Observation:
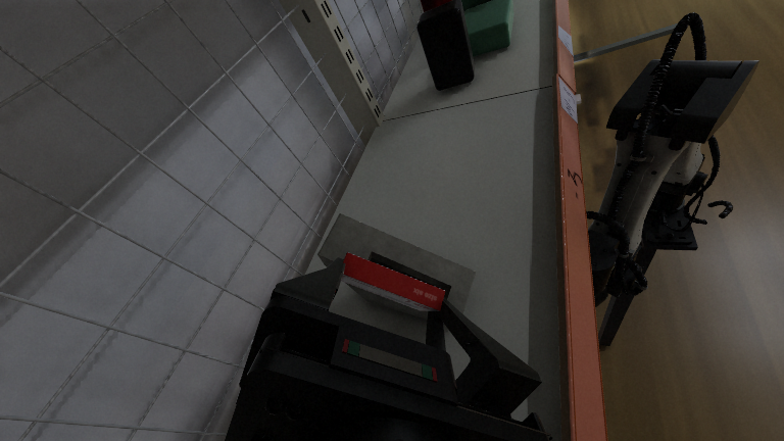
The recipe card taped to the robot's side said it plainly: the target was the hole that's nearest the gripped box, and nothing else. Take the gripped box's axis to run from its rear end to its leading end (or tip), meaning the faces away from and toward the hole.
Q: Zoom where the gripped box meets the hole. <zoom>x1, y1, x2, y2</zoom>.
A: <zoom>250, 140, 490, 380</zoom>
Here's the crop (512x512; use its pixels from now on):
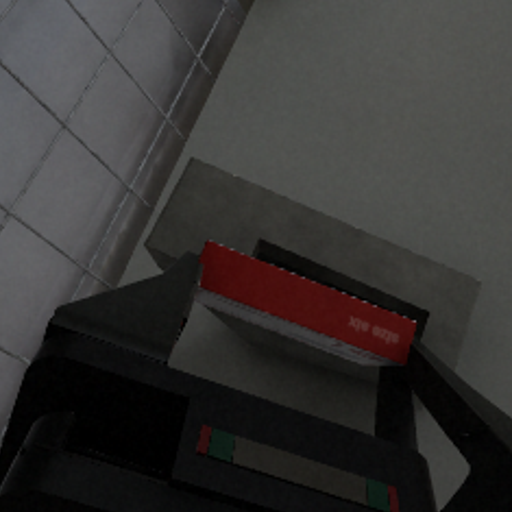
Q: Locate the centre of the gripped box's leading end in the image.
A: (280, 312)
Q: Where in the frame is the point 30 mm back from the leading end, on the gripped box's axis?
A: (302, 305)
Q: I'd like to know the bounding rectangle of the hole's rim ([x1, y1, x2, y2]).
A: [243, 237, 430, 349]
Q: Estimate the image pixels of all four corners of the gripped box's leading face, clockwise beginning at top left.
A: (196, 259), (373, 328), (363, 365), (181, 296)
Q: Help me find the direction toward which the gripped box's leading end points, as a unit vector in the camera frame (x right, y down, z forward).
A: [-0.25, 0.28, 0.93]
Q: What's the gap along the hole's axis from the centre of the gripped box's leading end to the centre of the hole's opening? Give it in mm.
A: Unclear when looking along the axis: about 2 to 25 mm. A look from the side would settle it.
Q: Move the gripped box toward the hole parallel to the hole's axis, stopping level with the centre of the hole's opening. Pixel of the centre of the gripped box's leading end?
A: (279, 315)
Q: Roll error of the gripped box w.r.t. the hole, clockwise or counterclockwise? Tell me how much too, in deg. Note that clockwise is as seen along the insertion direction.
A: counterclockwise, 4°
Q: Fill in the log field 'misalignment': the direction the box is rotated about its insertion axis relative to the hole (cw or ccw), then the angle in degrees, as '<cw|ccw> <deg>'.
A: ccw 4
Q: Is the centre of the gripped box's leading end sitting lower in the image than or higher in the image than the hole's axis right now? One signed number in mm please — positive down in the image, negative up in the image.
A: 8.4
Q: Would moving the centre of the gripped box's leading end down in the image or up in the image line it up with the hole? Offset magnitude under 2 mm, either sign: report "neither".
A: up
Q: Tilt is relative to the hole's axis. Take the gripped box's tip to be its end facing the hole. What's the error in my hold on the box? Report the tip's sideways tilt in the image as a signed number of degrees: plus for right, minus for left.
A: -10°
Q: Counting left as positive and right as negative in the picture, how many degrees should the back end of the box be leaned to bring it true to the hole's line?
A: 10°
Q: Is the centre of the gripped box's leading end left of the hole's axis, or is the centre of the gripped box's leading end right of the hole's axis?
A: left
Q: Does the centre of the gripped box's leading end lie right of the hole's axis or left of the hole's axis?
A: left
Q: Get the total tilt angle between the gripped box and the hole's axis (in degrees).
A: 11°
